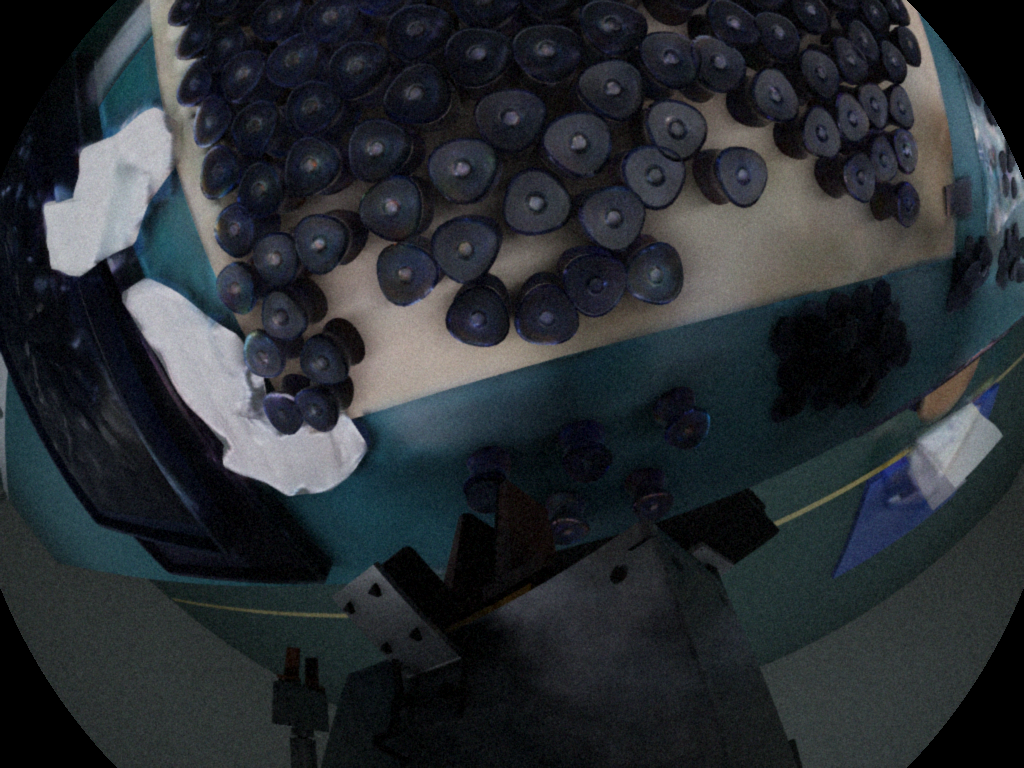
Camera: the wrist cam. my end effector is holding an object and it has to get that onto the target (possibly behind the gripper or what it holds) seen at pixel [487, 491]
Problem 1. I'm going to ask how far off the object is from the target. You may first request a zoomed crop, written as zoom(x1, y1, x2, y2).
zoom(430, 440, 530, 540)
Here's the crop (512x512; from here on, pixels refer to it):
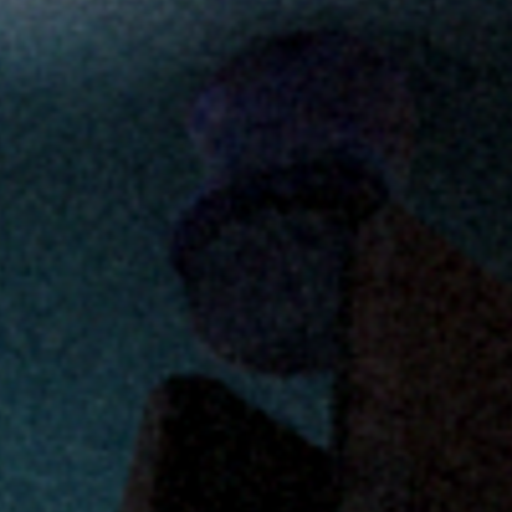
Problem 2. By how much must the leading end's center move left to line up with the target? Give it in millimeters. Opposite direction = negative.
0.1
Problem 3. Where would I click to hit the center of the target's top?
(294,262)
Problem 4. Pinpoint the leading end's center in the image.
(292,295)
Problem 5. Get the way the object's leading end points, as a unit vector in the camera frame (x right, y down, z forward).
[0.01, -0.38, 0.92]
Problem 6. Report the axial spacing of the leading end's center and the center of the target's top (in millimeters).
4.7 mm
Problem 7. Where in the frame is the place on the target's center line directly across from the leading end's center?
(290,298)
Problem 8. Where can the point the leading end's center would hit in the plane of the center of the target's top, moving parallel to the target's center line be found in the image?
(295,259)
